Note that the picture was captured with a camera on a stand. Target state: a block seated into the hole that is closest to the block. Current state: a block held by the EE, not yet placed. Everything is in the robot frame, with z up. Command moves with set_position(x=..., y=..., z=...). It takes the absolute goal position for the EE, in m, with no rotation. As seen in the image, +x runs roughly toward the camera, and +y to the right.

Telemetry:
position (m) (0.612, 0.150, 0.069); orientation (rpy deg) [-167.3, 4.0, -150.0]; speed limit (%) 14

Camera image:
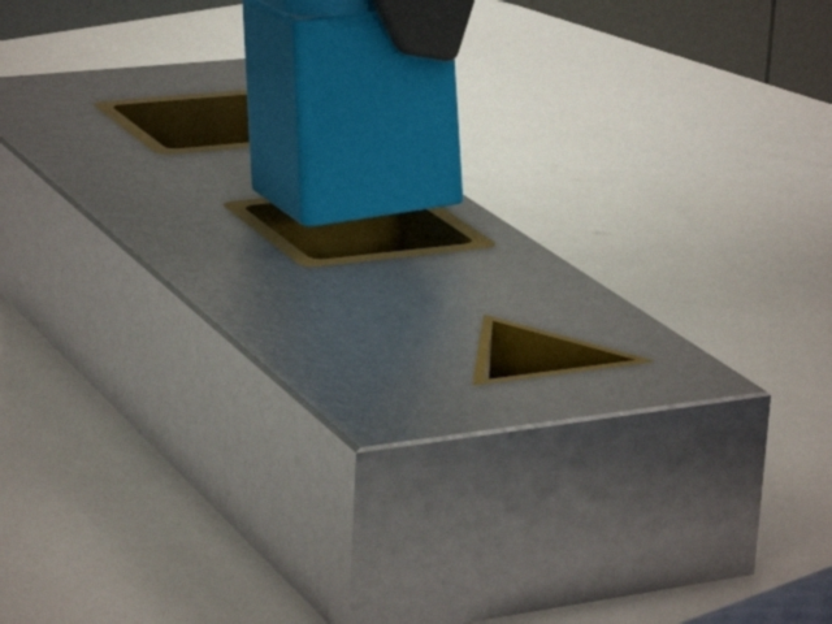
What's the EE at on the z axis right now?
0.069 m
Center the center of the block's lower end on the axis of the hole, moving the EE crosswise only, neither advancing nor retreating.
set_position(x=0.612, y=0.151, z=0.069)
